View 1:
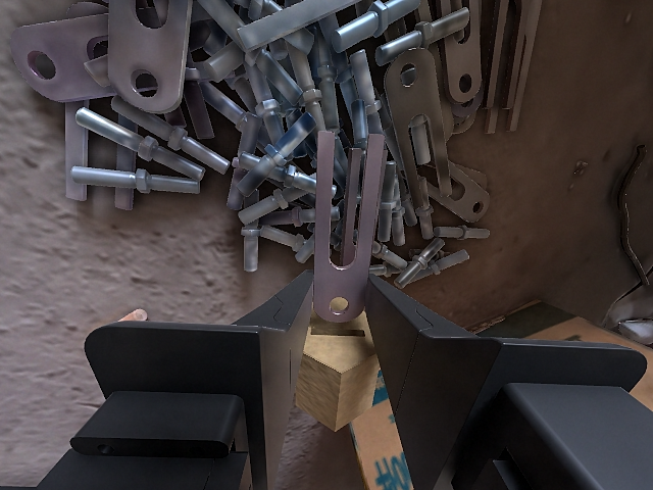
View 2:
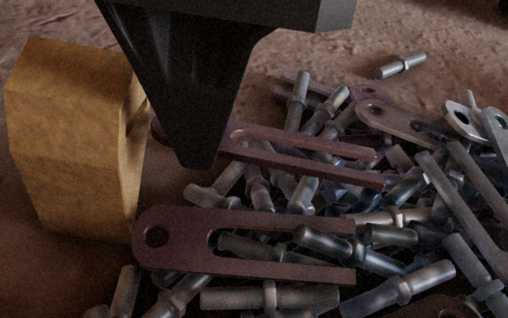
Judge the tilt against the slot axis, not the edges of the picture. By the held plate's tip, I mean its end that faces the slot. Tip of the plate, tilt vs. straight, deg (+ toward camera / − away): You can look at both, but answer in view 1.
2°

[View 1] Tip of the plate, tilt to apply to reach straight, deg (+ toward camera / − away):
-2°

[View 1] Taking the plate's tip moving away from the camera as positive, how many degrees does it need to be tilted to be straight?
2°

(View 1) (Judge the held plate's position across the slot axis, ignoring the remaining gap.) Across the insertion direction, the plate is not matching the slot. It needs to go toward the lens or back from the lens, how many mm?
Toward the lens, 2 mm.

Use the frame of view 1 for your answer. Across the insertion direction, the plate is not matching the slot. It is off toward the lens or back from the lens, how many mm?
Back from the lens, 2 mm.

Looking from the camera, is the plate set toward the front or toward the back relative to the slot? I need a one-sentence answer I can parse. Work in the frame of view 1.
It is set toward the back.
